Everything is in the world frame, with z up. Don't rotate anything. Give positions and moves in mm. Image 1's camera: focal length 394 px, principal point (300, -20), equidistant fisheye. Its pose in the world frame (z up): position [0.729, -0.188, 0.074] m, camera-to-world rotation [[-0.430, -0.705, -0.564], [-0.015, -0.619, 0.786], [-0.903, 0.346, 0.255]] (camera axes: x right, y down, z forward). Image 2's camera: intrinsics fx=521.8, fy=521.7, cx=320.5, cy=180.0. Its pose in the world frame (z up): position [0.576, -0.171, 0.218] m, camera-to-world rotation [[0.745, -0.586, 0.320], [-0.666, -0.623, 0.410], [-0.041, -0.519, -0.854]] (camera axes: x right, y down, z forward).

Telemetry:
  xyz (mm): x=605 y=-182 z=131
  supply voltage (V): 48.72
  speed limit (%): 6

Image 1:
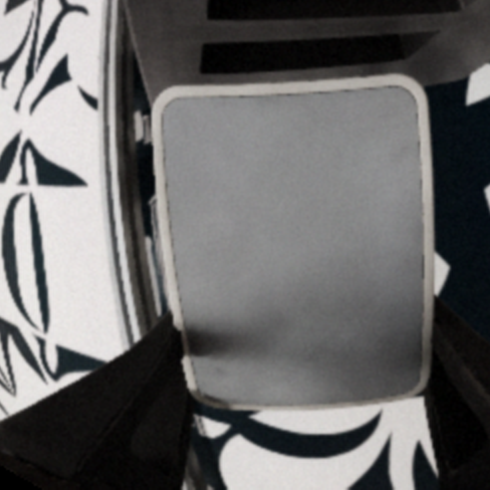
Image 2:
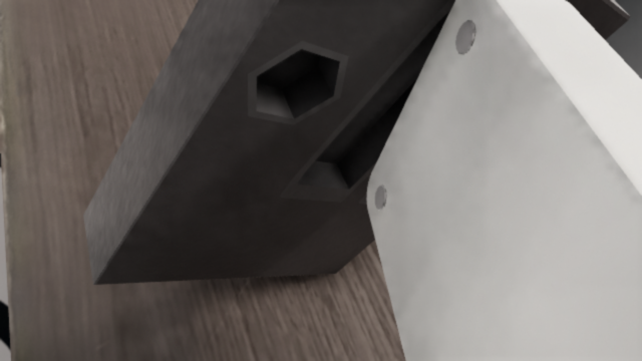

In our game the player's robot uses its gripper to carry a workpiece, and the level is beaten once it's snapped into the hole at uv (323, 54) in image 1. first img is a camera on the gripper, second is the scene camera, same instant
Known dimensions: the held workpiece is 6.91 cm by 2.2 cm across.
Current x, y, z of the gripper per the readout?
x=605 y=-182 z=131
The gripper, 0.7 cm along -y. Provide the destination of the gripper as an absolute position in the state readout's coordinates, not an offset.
x=605 y=-189 z=131
